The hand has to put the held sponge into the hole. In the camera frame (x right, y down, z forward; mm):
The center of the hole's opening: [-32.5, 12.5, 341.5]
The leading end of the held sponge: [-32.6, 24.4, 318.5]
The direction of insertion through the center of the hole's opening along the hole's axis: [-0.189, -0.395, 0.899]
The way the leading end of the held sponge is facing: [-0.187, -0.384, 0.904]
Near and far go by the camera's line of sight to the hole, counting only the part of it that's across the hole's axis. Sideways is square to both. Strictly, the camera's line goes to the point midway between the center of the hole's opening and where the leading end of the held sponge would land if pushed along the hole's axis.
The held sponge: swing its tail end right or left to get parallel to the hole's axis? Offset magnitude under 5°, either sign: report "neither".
neither

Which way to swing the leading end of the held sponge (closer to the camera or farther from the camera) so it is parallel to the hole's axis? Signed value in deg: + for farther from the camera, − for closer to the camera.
-1

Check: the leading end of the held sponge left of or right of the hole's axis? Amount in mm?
5.2 mm left

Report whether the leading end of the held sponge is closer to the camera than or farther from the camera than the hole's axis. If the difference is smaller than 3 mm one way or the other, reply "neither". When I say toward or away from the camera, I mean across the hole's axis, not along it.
neither
